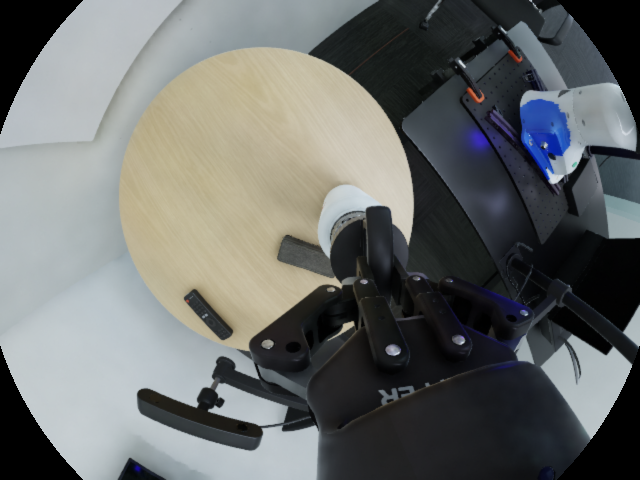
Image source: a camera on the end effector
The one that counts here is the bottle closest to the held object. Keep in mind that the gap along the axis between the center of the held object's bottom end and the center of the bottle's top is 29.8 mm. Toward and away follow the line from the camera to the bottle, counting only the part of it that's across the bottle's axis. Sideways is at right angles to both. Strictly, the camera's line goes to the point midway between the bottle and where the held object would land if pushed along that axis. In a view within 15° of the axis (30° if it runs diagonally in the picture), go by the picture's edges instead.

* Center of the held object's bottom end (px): (367, 251)
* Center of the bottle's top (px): (359, 242)
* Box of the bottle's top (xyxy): [331, 215, 385, 267]
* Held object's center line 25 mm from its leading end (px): (371, 259)
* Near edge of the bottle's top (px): (349, 216)
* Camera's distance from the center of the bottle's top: 24.4 cm
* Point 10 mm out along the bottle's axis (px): (360, 245)
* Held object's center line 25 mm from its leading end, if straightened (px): (371, 261)
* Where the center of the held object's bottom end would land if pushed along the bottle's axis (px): (363, 241)

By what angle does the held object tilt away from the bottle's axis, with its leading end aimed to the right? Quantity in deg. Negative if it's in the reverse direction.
-2

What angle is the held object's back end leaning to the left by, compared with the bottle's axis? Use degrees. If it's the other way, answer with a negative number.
-2

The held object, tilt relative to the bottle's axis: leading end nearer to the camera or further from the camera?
Further

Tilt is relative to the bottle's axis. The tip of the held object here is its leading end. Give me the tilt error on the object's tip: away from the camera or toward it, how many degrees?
Away from the camera, 3°
